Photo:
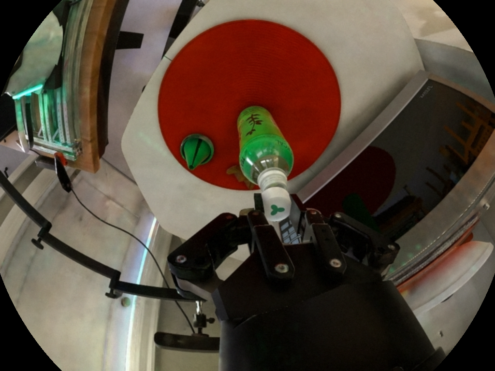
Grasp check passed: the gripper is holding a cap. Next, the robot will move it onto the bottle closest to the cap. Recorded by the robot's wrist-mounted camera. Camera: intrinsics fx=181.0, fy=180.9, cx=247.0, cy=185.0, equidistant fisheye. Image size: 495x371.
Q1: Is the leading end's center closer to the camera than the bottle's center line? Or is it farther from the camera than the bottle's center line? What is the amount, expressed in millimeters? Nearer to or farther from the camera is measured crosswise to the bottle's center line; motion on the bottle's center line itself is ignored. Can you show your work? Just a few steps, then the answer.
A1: Leading end at x=274, y=199, bottle at x=275, y=191
Gap along the axis ≈ 7.8 mm
Pushed straight on, it lands at x=273, y=194
Its miss has a component of 1.4 px farther from the camera
Scale that way ≈ 0.7 px/mm
Offset = 1.4 / 0.7 = 2.0 mm
Final answer: 2.0 mm farther

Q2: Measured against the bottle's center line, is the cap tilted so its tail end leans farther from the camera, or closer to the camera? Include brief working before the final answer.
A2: Leading end at x=274, y=199
10 mm back along its center line: x=275, y=205
If it were straight, that would be at x=276, y=206
The difference has a component of 1.1 px closer to the camera
At about 0.7 px/mm, that's 1.1 / 0.7 = 1.6 mm
Its tail end leans asin(1.6 / 10) = 9° that way, so its leading end points farther from the camera
Final answer: closer

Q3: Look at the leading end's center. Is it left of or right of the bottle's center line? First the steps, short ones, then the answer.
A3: Leading end at x=274, y=199, bottle at x=275, y=191
Gap along the axis ≈ 7.8 mm
Pushed straight on, it lands at x=273, y=194
Its miss has a component of 3.1 px left
Scale that way ≈ 0.99 px/mm
Offset = 3.1 / 0.99 = 3.1 mm
Final answer: left
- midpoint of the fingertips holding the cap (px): x=275, y=203
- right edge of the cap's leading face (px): x=289, y=195
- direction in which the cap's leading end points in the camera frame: [-0.01, -0.53, 0.85]
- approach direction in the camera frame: [-0.07, -0.65, 0.76]
